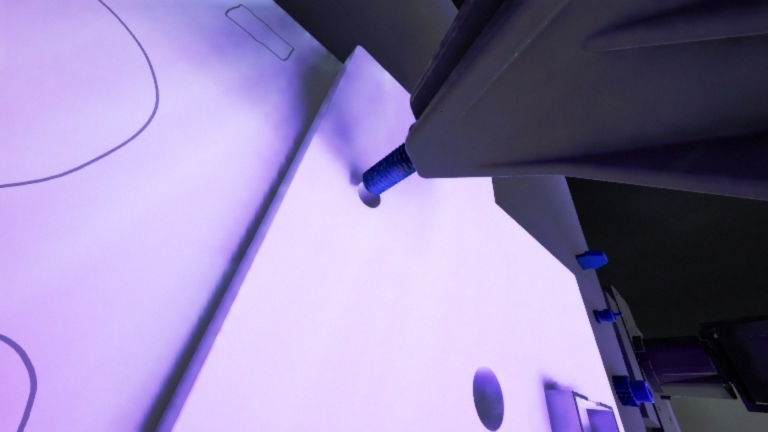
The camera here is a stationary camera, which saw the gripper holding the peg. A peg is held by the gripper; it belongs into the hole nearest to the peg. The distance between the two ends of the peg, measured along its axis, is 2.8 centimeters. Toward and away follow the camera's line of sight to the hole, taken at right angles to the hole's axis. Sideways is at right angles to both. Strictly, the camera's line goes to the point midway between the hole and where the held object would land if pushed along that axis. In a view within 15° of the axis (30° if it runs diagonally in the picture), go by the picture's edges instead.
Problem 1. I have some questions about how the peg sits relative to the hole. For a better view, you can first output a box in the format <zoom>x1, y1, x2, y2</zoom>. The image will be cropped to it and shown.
<zoom>310, 150, 410, 250</zoom>
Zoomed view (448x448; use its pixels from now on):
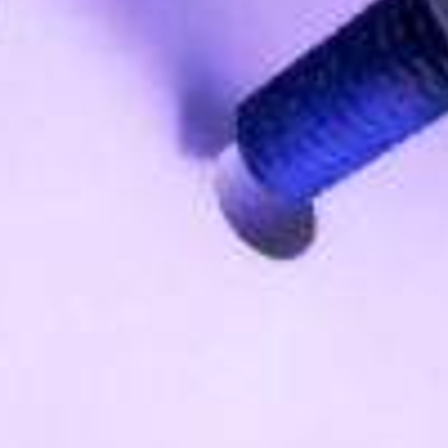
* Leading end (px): (276, 150)
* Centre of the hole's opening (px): (267, 199)
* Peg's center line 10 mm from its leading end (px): (385, 75)
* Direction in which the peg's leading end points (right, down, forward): [-0.68, 0.37, 0.63]
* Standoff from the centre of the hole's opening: 5.2 mm
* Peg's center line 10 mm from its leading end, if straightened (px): (380, 73)
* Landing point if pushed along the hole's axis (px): (229, 185)
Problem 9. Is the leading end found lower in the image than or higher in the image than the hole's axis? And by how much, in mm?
Higher, 2.3 mm
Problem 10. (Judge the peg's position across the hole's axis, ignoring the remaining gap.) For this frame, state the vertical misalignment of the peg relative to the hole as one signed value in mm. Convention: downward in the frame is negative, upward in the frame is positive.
+2.3 mm
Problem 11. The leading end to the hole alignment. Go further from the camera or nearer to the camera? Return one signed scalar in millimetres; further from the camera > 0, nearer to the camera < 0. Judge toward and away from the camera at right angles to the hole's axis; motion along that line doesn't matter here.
2.3
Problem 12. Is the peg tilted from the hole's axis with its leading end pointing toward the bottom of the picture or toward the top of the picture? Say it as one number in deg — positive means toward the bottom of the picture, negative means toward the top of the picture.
-2
